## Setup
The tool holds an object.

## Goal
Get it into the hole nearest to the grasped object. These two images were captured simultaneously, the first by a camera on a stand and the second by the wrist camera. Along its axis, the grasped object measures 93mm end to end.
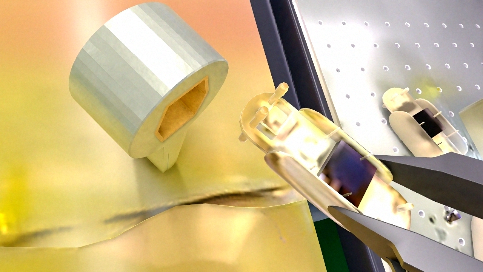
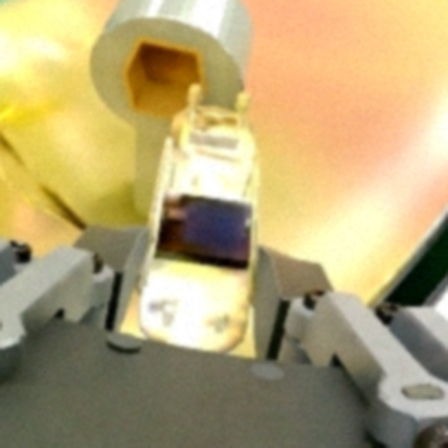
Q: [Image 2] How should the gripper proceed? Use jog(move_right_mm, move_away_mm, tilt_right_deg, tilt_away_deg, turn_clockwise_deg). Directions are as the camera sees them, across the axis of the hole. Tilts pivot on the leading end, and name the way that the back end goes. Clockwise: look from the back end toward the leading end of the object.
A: jog(-20.7, 11.1, -6, 0, 0)
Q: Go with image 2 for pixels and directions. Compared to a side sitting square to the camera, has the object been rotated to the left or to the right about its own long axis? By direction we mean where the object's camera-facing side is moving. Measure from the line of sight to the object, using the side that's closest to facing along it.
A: Right
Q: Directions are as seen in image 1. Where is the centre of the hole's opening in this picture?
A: (182, 111)
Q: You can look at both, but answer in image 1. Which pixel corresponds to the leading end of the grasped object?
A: (247, 102)
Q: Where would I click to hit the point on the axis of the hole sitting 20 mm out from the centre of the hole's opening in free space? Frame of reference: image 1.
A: (214, 141)
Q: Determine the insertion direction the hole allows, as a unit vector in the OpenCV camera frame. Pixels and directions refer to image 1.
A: [-0.72, -0.69, 0.09]
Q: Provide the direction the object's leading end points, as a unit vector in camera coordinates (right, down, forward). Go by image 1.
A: [-0.77, -0.63, 0.02]
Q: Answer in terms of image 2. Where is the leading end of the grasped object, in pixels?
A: (215, 108)
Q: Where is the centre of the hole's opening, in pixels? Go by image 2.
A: (164, 82)
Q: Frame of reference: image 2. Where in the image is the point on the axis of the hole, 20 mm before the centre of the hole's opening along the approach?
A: (151, 116)
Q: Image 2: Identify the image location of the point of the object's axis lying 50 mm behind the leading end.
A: (203, 223)
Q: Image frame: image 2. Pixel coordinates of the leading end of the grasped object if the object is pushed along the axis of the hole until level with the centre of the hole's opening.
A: (223, 76)
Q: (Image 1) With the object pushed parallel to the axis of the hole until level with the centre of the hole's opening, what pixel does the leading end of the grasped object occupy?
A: (219, 75)
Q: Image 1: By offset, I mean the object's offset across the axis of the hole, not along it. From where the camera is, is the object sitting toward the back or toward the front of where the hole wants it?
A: back
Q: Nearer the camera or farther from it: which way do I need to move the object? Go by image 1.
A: Nearer the camera.
